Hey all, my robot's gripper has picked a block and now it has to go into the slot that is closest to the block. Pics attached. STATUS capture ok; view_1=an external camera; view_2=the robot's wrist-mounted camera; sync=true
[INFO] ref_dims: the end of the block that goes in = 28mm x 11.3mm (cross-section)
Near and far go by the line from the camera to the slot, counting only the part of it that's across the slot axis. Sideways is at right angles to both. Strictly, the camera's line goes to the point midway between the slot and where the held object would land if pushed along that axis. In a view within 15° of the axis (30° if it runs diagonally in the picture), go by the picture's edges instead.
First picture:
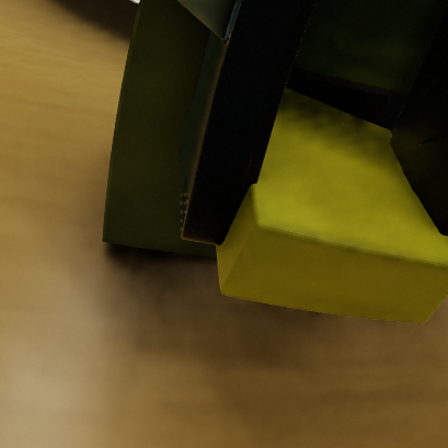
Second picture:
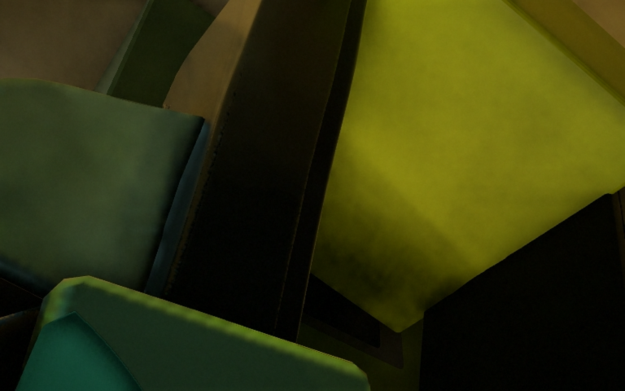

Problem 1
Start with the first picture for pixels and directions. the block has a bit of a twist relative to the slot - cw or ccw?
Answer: cw
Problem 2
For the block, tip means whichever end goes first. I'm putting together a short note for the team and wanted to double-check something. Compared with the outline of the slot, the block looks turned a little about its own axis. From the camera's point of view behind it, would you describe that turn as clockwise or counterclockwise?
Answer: Clockwise
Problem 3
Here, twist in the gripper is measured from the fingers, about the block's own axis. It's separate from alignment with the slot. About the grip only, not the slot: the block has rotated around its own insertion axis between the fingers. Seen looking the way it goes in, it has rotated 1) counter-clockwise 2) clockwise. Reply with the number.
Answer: 2
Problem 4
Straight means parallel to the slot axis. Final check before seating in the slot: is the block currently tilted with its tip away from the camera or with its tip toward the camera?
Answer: It is tilted with its tip 4° away from the camera.
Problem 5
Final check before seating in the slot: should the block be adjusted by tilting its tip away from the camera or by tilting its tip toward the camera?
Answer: It should be adjusted by tilting its tip 4° toward the camera.
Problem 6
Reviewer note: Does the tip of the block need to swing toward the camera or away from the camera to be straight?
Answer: The tip needs to swing 4° toward the camera.
